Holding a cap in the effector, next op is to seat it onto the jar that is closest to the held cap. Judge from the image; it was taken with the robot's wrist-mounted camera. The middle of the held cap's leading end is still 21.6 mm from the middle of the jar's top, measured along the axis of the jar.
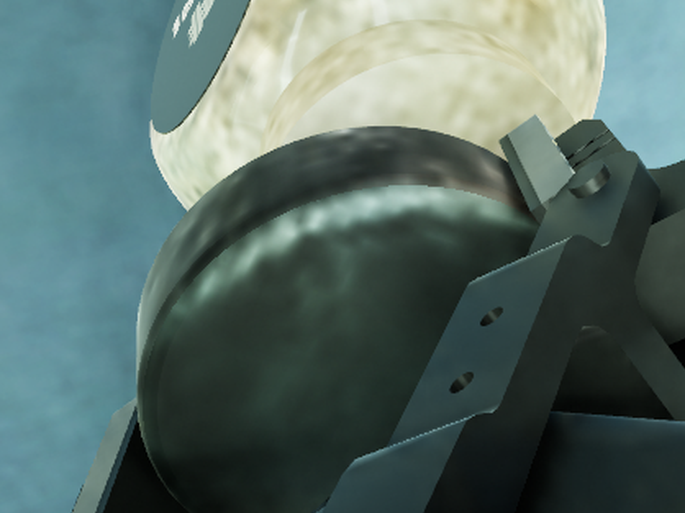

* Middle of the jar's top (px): (429, 204)
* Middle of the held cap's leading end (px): (365, 323)
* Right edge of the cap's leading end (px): (571, 252)
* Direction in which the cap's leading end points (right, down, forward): [-0.25, -0.45, 0.86]
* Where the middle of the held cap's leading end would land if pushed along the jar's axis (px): (344, 240)
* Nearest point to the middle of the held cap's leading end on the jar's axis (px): (460, 283)
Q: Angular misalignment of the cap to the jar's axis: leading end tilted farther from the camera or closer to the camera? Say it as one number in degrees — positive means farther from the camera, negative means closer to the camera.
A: +4
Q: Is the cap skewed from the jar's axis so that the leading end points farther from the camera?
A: Yes
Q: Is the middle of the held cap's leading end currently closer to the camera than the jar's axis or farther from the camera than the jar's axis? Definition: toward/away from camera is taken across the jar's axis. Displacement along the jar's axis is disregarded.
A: Farther
